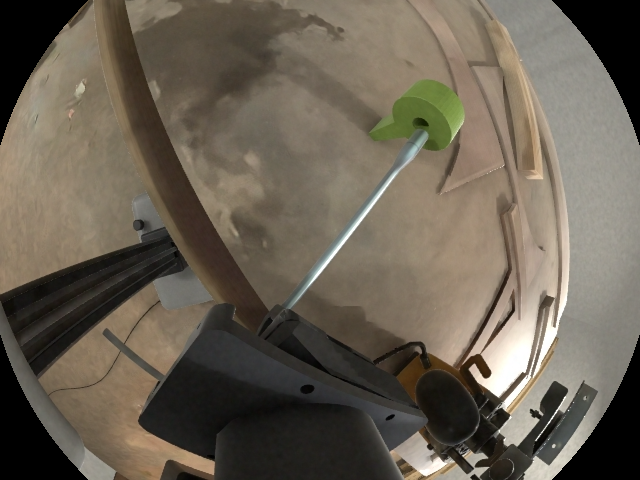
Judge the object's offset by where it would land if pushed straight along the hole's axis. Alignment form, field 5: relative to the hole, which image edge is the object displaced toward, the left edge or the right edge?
Right edge
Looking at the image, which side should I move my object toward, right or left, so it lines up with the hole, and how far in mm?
Left, 6 mm
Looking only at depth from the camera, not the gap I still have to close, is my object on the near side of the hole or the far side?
It's on the near side.
